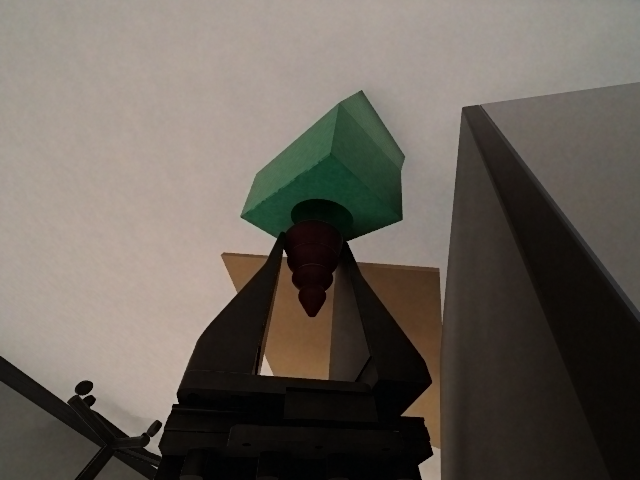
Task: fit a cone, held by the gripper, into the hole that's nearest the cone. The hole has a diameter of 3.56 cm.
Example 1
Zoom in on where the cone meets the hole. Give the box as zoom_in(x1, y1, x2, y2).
zoom_in(220, 150, 420, 350)
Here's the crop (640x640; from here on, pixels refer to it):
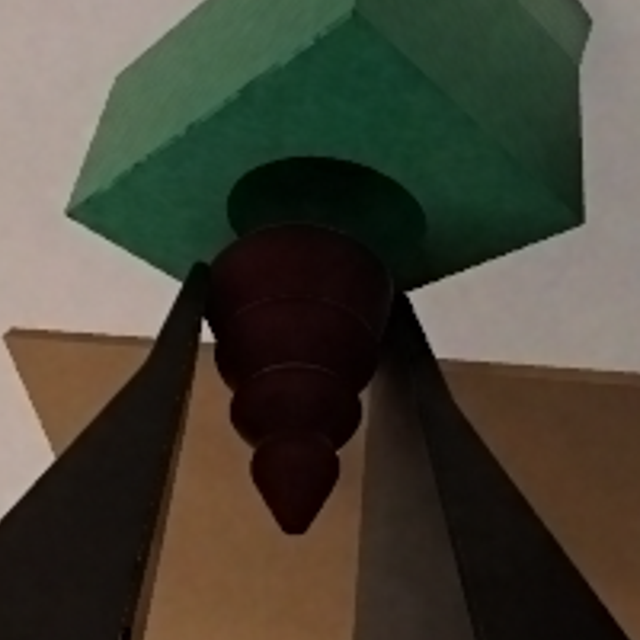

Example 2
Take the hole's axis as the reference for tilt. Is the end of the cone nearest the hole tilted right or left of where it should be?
left

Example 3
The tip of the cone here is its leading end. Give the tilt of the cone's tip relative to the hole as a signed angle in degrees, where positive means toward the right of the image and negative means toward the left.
-7°

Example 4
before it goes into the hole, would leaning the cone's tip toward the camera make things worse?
no

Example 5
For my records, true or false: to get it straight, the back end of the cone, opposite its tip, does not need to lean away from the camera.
False

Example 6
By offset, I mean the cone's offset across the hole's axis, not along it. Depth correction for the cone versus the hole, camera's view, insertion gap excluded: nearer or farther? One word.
nearer

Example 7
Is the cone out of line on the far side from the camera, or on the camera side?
On the far side from the camera, 11.4 mm.
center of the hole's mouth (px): (326, 224)
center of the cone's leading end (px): (297, 275)
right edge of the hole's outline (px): (425, 241)
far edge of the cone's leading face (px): (291, 327)
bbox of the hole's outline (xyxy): [227, 156, 427, 279]
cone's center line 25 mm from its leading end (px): (296, 383)
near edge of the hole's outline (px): (338, 158)
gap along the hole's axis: 4.4 mm
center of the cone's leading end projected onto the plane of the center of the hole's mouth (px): (301, 256)
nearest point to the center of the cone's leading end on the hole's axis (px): (322, 244)
